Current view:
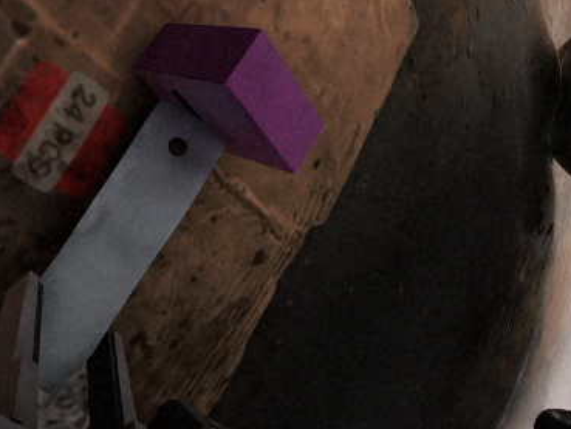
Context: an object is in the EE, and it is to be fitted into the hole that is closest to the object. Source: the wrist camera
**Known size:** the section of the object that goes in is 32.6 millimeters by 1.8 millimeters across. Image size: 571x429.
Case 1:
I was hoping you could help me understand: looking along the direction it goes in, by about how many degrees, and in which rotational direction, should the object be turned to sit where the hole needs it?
33° clockwise
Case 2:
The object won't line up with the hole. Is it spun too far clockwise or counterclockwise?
It's spun 33° too far counterclockwise.
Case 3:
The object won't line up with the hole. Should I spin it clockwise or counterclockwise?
Spin it 33° clockwise.
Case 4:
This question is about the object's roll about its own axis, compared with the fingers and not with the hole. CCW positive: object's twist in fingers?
+19°
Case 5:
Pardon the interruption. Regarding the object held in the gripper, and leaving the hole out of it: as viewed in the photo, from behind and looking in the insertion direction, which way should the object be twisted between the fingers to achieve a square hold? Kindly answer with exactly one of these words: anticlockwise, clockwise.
clockwise
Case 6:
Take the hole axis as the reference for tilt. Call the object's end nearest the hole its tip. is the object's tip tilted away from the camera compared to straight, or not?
yes
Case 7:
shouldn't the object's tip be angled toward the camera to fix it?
yes
